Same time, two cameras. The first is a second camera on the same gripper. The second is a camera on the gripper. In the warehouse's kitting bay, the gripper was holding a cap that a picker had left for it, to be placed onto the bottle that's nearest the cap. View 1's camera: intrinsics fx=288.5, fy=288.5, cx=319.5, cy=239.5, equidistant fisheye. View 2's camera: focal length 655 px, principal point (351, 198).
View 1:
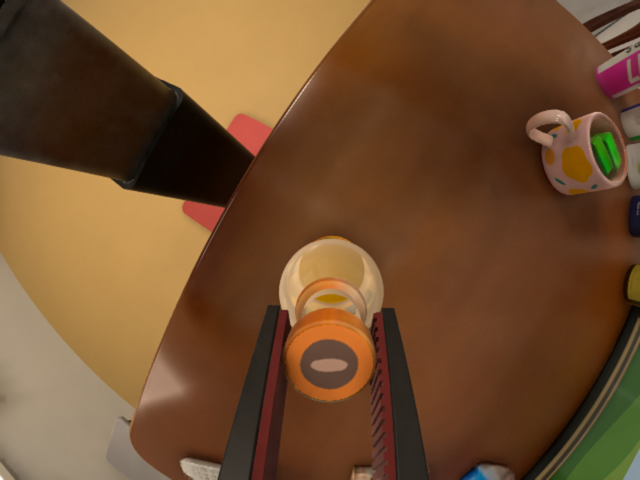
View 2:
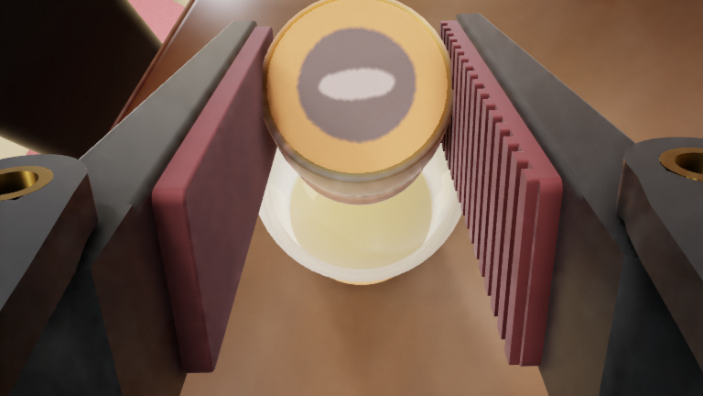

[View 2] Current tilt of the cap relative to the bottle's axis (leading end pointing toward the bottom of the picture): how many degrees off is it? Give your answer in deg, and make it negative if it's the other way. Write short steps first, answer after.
Leading end at (358, 107)
10 mm back along its center line: (357, 90)
If it were straight, that would be at (357, 90)
The difference has a component of 0.7 px toward the bottom of the picture
At about 5.81 px/mm, that's 0.7 / 5.81 = 0.1 mm
Its tail end leans asin(0.1 / 10) = 1° that way, so its leading end points toward the top of the picture
=> -1
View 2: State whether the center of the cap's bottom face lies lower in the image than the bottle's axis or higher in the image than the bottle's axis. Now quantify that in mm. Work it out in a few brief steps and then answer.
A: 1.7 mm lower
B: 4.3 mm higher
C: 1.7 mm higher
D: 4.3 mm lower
Leading end at (358, 107), bottle at (359, 125)
Gap along the axis ≈ 28.8 mm
Pushed straight on, it lands at (358, 143)
Its miss has a component of 18.5 px toward the bottom of the picture
Scale that way ≈ 4.33 px/mm
Offset = 18.5 / 4.33 = 4.3 mm
=> D
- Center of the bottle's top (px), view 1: (331, 315)
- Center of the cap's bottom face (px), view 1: (329, 348)
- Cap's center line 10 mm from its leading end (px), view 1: (329, 360)
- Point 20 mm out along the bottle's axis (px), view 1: (330, 330)
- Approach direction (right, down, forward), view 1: [0.04, -0.04, 1.00]
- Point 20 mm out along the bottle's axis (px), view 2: (358, 98)
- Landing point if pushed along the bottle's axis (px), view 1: (330, 324)
